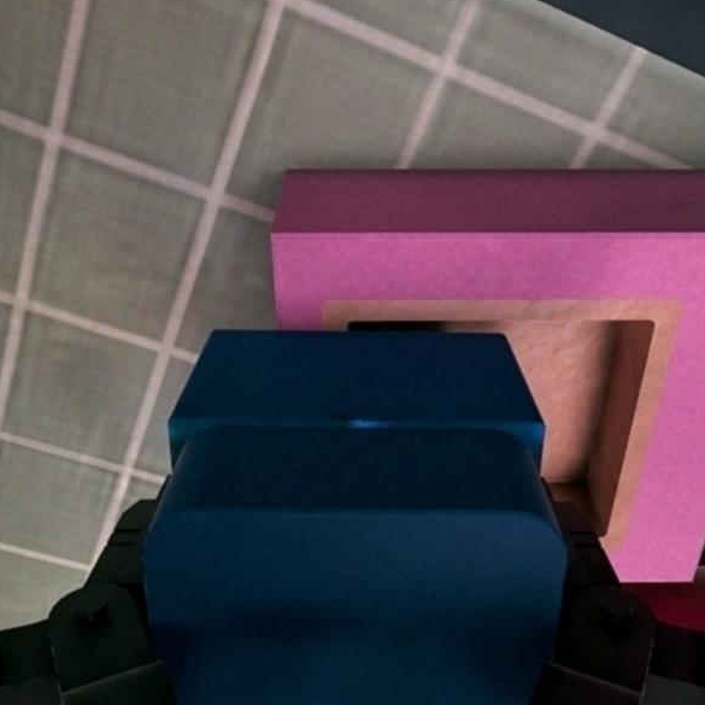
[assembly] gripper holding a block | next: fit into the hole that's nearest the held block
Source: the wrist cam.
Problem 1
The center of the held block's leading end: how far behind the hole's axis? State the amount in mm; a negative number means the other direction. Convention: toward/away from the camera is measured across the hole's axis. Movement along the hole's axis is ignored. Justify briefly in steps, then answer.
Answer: Leading end at (357, 458), hole at (489, 440)
Gap along the axis ≈ 6.3 mm
Pushed straight in, it lands at (357, 440)
Its miss has a component of 12.6 px toward the viewer
Scale that way ≈ 3.28 px/mm
Offset = 12.6 / 3.28 = 3.8 mm
So: -3.8
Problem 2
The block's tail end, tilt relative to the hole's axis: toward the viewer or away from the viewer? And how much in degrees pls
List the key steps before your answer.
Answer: If it were straight, the block would be seen about 42° from end-on
It's seen about 32° from end-on
Its tail end leans 42 - 32 = 10° toward the viewer, so its leading end points away from the viewer
So: 10° toward
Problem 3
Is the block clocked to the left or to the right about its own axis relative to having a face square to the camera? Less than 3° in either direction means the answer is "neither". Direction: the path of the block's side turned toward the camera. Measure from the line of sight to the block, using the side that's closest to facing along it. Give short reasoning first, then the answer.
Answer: Across its leading end, its midline runs from (218, 457) to (495, 459)
Square to the camera, that would run from (218, 456) to (495, 459)
So it's rolled about 0°
So: neither
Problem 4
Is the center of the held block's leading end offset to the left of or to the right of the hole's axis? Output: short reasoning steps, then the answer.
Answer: Leading end at (357, 458), hole at (489, 440)
Gap along the axis ≈ 6.3 mm
Pushed straight in, it lands at (357, 440)
Its miss has a component of 130.8 px to the left
Scale that way ≈ 4.28 px/mm
Offset = 130.8 / 4.28 = 30.6 mm
So: Left
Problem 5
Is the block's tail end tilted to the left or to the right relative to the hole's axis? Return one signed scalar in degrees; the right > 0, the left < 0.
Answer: 1
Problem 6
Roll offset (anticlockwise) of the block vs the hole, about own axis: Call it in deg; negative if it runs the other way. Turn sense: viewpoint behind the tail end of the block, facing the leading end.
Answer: -1
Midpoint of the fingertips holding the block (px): (356, 517)
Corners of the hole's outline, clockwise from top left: (346, 320), (656, 319), (606, 537), (350, 539)
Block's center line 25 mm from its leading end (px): (356, 527)
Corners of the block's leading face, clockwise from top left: (209, 328), (507, 332), (485, 570), (225, 569)
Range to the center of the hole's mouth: 18.3 cm
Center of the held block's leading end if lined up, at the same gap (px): (493, 458)
